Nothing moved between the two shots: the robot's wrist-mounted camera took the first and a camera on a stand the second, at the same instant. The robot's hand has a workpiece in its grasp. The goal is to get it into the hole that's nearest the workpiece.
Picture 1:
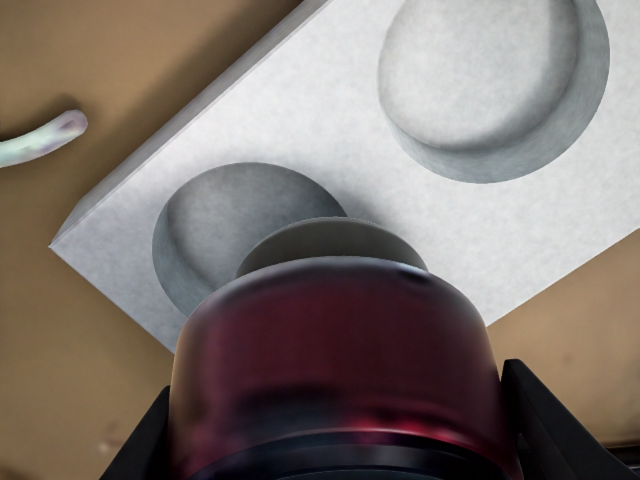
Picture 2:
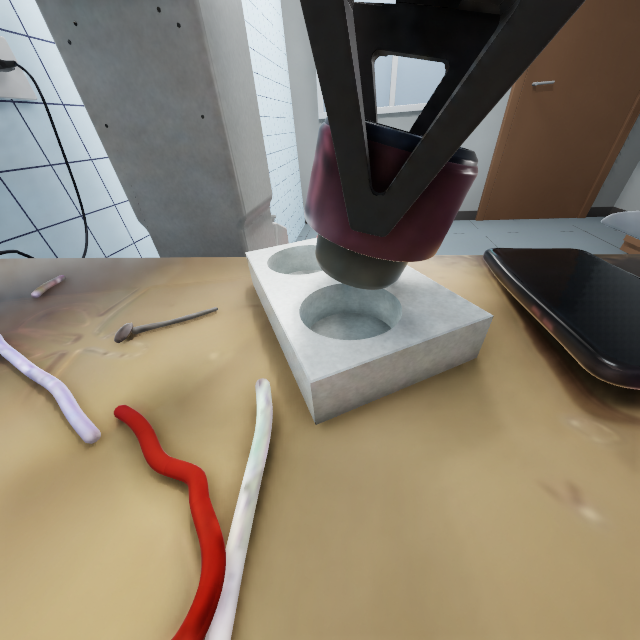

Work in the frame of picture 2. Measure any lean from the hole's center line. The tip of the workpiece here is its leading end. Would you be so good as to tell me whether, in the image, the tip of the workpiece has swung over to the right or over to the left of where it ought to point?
It has swung 16° over to the left.
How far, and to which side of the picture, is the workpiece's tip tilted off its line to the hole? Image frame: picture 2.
16° to the left
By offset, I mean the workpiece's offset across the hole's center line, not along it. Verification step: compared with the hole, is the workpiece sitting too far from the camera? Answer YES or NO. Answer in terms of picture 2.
YES
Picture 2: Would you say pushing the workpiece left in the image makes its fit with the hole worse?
No
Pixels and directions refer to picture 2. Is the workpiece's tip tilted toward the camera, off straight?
No.
